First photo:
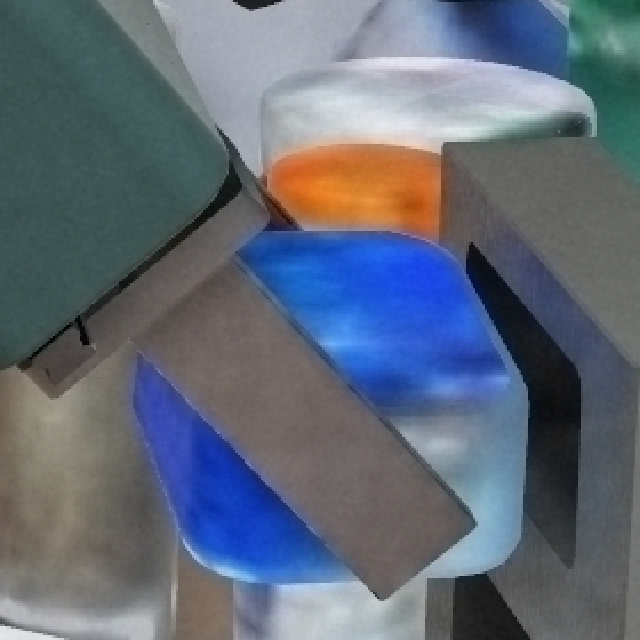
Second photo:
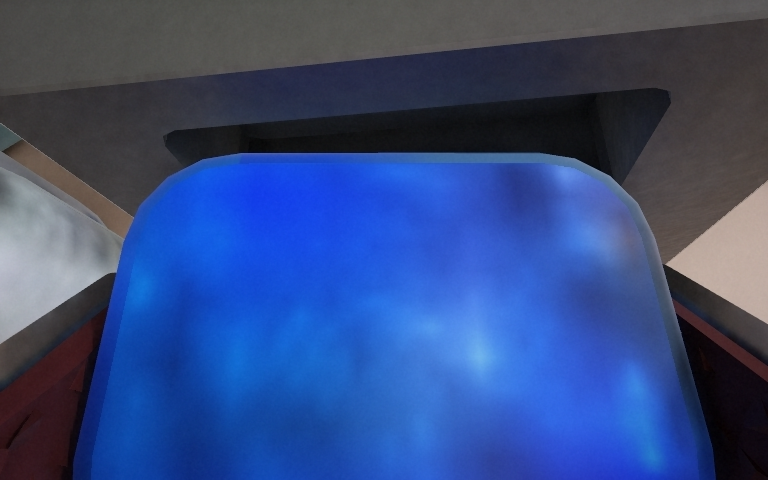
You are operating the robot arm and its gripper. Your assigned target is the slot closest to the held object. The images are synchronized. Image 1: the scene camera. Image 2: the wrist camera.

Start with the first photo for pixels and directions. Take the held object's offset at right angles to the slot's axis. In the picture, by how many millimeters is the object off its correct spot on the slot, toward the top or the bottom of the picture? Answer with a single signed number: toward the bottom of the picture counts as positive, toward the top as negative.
-1.2 mm
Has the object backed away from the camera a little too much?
Yes
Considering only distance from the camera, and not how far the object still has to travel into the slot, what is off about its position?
It is too far from the camera
